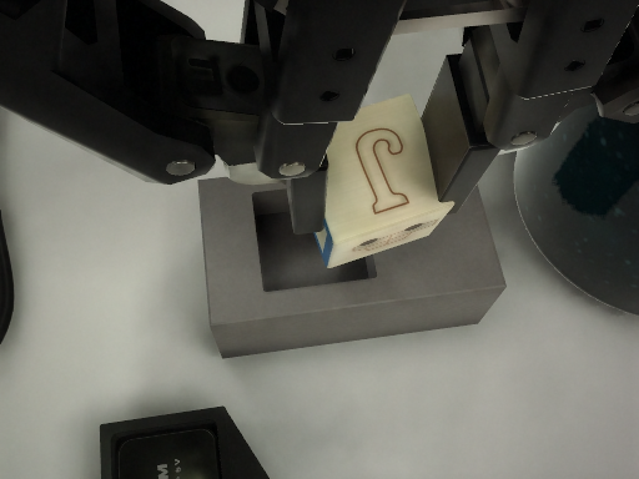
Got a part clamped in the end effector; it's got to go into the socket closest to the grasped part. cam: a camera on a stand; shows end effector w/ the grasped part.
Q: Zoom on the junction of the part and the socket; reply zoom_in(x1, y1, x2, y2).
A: zoom_in(170, 0, 510, 340)
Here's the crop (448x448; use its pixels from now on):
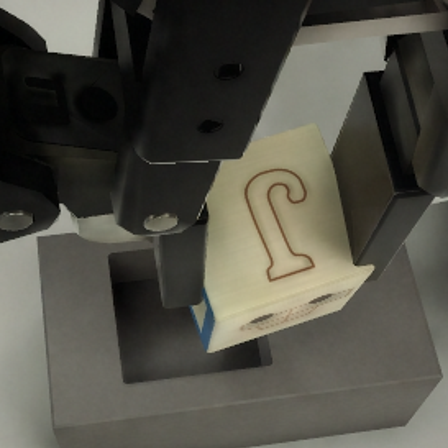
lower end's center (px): (250, 266)
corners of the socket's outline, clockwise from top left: (107, 253), (247, 237), (273, 365), (123, 384)
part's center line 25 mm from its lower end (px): (264, 226)
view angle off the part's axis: 17.6°
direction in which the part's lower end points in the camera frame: [-0.04, 0.23, 0.97]
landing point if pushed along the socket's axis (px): (245, 297)
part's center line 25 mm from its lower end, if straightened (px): (261, 200)
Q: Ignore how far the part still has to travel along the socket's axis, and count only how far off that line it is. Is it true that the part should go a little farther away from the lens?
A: No
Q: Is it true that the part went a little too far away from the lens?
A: Yes
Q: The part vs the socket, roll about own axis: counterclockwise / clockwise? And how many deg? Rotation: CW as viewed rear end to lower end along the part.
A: counterclockwise, 11.0°
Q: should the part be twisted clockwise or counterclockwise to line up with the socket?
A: clockwise
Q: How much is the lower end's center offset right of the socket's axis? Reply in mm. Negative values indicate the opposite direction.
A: 12.2
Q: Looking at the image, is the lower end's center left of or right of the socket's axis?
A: right
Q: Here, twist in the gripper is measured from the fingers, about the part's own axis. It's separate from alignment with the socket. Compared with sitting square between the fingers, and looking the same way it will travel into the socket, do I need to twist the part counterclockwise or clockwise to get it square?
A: clockwise
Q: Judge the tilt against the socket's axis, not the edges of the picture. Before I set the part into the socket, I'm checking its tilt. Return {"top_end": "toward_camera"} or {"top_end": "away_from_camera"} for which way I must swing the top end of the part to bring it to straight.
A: {"top_end": "away_from_camera"}
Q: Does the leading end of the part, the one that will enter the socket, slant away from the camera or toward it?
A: away
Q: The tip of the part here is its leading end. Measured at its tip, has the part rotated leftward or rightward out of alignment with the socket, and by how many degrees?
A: Leftward, 2.1°
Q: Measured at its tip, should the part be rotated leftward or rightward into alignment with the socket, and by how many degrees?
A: Rightward, 2.1°
